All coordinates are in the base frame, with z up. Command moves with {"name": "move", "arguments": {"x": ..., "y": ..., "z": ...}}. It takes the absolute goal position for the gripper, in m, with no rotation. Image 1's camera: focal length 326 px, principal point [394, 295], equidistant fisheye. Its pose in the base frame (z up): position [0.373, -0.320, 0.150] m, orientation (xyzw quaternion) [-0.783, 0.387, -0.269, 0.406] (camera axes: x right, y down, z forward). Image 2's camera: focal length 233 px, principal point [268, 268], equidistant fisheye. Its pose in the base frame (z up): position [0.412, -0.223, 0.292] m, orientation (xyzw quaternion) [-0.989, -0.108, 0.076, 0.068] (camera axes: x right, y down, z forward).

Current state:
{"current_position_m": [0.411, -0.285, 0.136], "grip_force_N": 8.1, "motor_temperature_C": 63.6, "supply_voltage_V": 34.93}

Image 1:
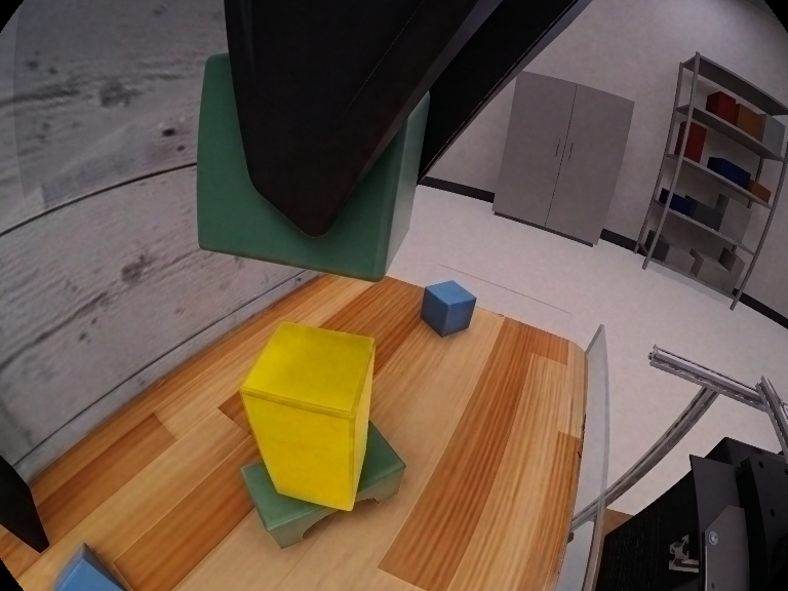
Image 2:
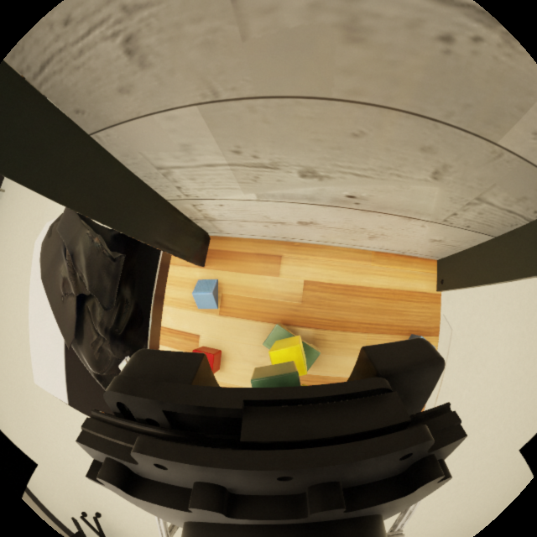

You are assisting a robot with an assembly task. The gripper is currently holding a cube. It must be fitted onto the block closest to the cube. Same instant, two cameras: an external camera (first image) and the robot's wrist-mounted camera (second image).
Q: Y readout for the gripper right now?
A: -0.285 m
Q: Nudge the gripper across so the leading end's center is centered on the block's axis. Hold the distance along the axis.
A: {"name": "move", "arguments": {"x": 0.415, "y": -0.278, "z": 0.136}}
